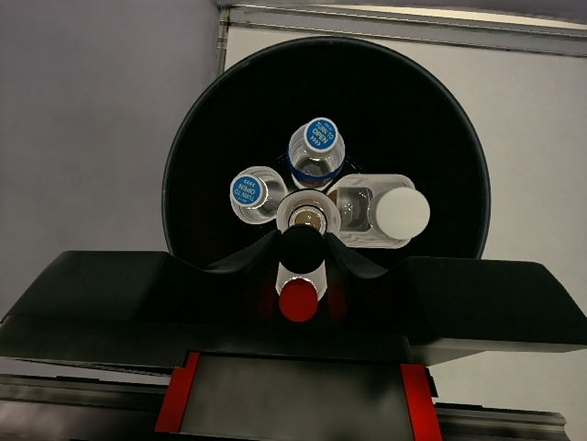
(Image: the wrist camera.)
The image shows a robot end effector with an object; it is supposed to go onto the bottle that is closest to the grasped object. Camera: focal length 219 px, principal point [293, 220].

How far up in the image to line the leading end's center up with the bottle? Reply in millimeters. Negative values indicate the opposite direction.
12.1
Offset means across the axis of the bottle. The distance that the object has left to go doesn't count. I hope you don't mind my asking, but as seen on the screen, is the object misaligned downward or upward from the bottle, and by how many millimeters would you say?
Downward, 12.1 mm
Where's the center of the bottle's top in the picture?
[307, 225]
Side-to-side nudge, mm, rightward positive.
3.3 mm
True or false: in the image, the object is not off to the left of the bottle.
False
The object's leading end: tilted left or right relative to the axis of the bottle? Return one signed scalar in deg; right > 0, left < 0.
-0.4
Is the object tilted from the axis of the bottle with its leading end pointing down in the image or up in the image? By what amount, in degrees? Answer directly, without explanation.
1.5 deg up
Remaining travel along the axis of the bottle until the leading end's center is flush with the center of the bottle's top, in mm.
Can't tell exactly from nearly end-on: probably 13 to 29 mm. A side view would help.
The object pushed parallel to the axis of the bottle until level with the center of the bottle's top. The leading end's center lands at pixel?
[302, 242]
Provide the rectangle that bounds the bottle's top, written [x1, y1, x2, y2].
[290, 208, 324, 242]
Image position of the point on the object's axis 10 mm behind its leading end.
[301, 250]
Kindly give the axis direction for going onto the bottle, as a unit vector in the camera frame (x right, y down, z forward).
[0.07, -0.06, 1.00]
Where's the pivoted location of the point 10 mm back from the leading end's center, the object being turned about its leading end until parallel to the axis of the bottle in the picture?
[301, 249]
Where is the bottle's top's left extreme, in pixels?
[290, 225]
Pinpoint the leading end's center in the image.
[301, 246]
